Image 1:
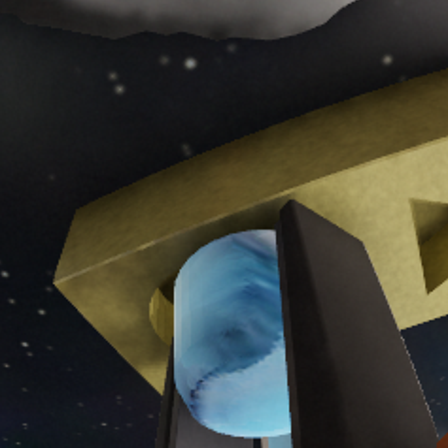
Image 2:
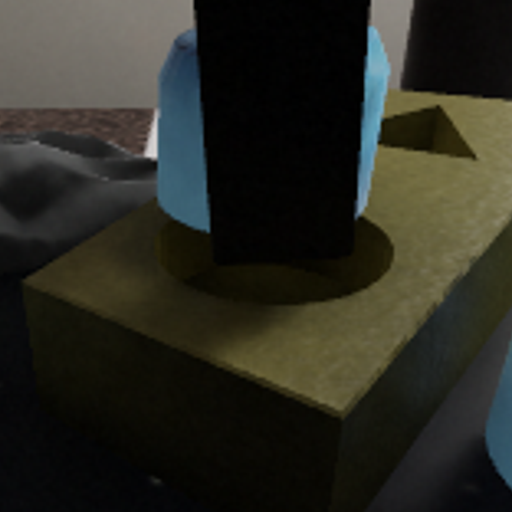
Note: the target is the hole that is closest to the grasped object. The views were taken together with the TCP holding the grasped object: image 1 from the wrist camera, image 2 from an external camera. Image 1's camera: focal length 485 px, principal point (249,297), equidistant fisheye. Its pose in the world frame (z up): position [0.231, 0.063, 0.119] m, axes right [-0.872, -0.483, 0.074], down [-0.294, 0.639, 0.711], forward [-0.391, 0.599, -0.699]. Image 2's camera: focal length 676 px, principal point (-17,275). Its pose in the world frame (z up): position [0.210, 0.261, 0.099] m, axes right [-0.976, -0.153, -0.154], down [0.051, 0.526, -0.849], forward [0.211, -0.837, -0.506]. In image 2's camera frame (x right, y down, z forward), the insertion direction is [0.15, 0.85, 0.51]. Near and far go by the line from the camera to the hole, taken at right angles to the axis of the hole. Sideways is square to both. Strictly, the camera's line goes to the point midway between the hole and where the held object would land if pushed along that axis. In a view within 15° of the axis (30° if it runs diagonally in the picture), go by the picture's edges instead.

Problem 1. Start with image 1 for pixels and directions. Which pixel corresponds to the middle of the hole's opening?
(226,315)
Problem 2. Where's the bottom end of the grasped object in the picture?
(254,292)
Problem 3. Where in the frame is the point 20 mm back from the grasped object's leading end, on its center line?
(264,359)
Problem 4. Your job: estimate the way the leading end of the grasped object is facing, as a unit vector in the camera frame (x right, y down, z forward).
[-0.10, -0.72, 0.68]
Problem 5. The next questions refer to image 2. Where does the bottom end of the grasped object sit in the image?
(256,192)
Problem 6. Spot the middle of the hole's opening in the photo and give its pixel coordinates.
(267,243)
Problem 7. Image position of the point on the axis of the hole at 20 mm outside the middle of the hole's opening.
(273,140)
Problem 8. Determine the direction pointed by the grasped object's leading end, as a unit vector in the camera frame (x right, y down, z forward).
[0.13, 0.85, 0.52]
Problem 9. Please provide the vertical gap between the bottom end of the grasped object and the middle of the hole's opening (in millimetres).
4.0
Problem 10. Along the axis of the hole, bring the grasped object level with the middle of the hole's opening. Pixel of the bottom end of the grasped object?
(255,210)
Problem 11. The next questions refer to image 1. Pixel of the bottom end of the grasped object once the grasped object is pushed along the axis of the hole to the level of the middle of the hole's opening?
(253,281)
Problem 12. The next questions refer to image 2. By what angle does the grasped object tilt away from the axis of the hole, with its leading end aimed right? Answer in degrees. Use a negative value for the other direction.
-2
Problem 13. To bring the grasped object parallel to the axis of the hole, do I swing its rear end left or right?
left
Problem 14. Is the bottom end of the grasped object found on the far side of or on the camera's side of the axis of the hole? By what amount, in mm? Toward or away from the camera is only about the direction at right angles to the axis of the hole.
13.6 mm to the far side
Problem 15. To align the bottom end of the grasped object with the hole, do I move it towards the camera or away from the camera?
towards
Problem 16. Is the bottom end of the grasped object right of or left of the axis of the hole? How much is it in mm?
2.4 mm left
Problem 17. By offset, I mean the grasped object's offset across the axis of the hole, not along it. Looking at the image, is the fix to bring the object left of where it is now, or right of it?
The fix is to bring it right.
